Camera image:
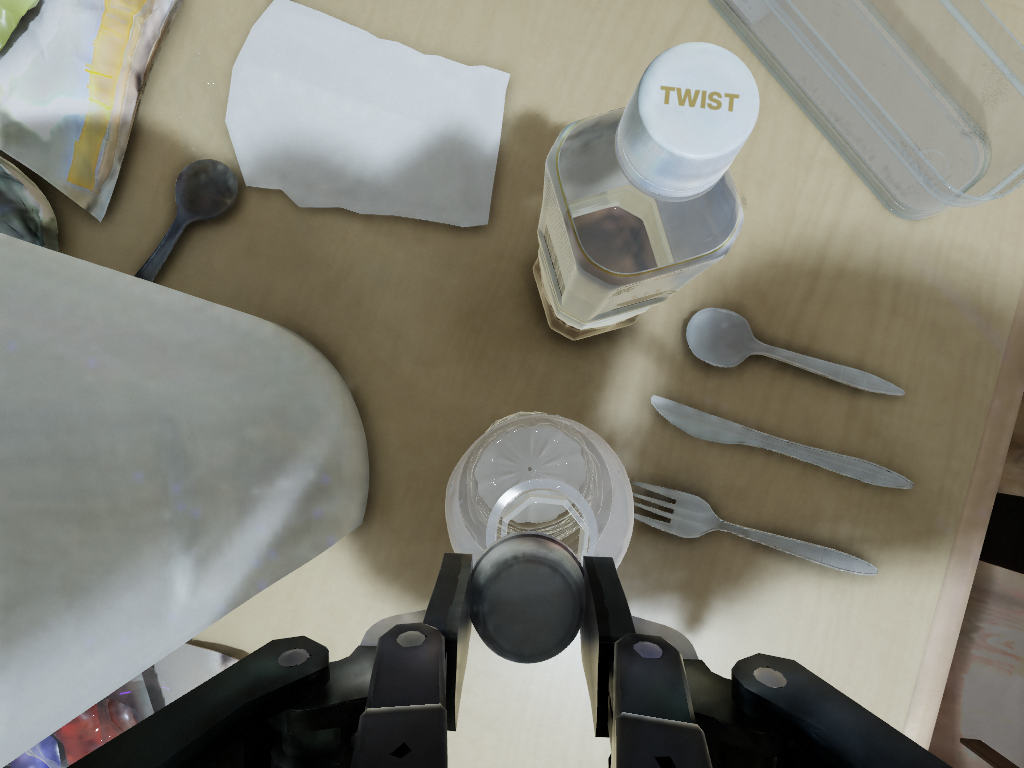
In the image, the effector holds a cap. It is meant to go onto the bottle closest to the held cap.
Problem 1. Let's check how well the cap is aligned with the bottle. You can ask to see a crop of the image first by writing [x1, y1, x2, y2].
[360, 370, 690, 700]
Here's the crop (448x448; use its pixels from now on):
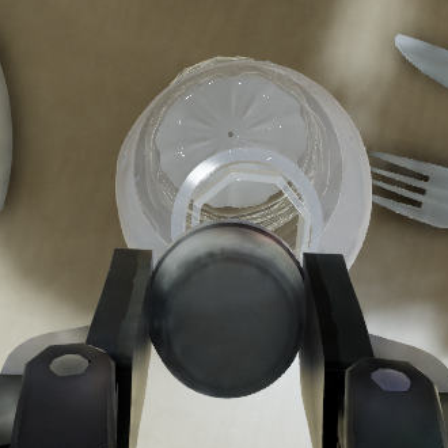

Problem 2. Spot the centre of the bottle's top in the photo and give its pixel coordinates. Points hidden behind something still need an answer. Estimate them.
[249, 233]

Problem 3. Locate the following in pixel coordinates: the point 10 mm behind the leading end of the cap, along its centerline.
[228, 320]

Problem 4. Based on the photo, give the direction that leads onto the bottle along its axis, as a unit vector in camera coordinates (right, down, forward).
[0.00, 0.05, 1.00]

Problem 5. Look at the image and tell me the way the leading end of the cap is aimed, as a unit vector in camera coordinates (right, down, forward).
[0.00, 0.02, 1.00]

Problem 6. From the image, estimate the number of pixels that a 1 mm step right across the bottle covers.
5.2

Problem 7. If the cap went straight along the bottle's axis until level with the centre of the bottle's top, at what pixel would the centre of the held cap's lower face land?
[226, 286]

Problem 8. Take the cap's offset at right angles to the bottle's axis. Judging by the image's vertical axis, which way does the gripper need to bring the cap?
Up

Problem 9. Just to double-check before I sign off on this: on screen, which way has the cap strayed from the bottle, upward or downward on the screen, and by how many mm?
Downward, 10.1 mm
